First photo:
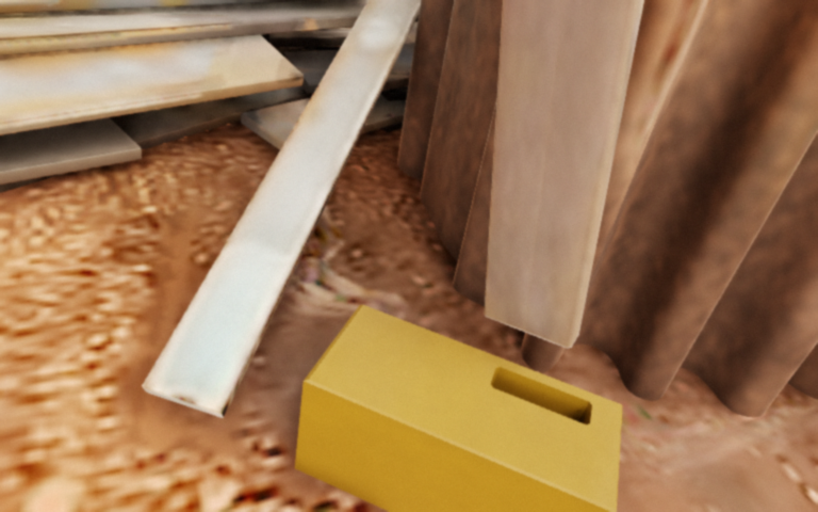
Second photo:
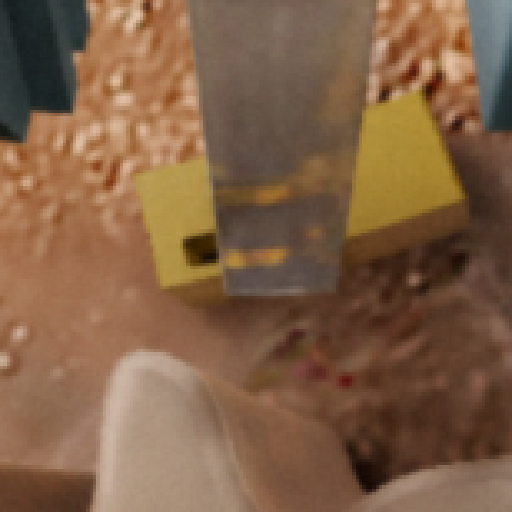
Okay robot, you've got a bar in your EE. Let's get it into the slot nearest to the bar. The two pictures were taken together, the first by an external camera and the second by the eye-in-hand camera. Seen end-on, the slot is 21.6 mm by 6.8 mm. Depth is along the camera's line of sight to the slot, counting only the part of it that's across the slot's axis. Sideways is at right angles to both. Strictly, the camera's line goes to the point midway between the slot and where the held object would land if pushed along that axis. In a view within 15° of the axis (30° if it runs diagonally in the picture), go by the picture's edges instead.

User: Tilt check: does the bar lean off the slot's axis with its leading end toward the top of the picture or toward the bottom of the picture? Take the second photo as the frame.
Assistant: Down
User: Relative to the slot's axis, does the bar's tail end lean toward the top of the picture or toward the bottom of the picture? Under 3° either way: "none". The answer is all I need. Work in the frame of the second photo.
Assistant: Up
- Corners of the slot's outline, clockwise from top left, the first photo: [496, 365], [592, 402], [589, 426], [489, 386]
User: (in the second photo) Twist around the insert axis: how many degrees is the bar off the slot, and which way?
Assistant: 13°, clockwise
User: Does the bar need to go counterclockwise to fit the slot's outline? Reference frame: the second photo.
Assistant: Yes
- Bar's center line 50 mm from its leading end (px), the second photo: [281, 191]
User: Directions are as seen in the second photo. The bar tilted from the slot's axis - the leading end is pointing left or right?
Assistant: Left
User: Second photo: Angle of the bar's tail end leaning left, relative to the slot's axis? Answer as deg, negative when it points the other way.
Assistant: -9
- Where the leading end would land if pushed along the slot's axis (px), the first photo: [521, 346]
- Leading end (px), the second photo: [280, 280]
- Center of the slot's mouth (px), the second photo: [236, 240]
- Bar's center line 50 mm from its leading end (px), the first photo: [556, 112]
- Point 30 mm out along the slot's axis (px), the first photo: [591, 285]
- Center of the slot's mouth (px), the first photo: [541, 394]
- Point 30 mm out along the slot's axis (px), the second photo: [203, 208]
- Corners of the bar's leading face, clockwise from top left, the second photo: [224, 267], [335, 263], [337, 292], [224, 295]
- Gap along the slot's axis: 7.2 mm
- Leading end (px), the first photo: [530, 323]
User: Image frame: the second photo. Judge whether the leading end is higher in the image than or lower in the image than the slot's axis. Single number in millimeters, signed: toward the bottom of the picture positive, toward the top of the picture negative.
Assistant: +10.4
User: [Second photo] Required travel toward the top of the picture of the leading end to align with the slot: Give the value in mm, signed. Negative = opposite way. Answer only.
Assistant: +10.4
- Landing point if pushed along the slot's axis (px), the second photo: [286, 286]
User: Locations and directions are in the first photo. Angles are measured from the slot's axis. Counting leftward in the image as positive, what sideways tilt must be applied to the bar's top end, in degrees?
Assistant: -10°
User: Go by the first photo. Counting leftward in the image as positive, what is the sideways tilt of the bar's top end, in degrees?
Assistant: 10°
